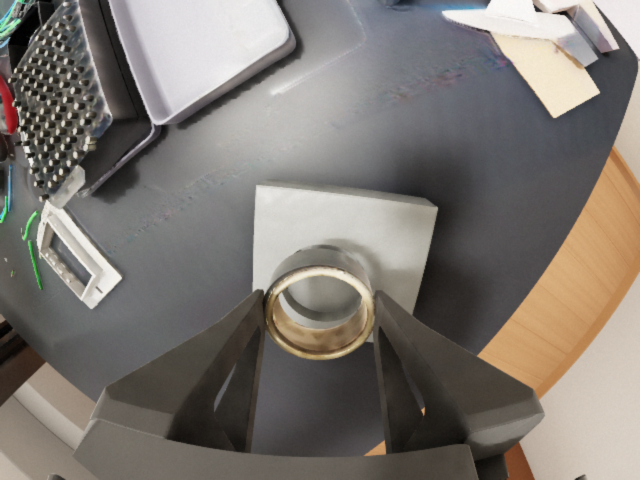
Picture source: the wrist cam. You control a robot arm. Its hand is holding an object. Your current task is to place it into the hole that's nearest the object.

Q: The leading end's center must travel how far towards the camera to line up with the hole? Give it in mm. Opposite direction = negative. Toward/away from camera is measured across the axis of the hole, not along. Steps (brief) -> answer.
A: Leading end at [319, 296], hole at [323, 285]
Gap along the axis ≈ 28.7 mm
Pushed straight in, it lands at [324, 269]
Its miss has a component of 16.2 px nearer to the camera
Scale that way ≈ 1.69 px/mm
Offset = 16.2 / 1.69 = 9.6 mm
So: -9.6
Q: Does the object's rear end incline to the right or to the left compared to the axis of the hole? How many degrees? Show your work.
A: Leading end at [319, 296]
10 mm back along its center line: [319, 308]
If it were straight, that would be at [317, 308]
The difference has a component of 2.0 px to the right
At about 2.46 px/mm, that's 2.0 / 2.46 = 0.8 mm
Its rear end leans asin(0.8 / 10) = 5° that way, so its leading end points to the left
So: 5° right
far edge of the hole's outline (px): [317, 321]
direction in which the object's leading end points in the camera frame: [0.00, -0.33, 0.94]
